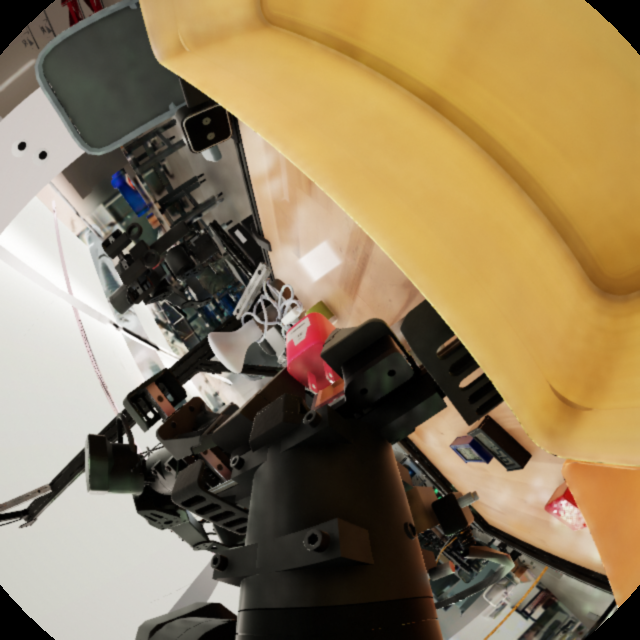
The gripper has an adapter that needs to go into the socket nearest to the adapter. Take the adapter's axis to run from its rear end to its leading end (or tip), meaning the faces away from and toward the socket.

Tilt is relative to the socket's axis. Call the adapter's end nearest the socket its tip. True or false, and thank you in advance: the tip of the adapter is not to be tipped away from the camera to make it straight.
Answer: True

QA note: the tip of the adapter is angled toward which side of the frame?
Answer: Right

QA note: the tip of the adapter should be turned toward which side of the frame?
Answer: Left

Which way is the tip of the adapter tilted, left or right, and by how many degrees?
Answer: Right, 8 degrees
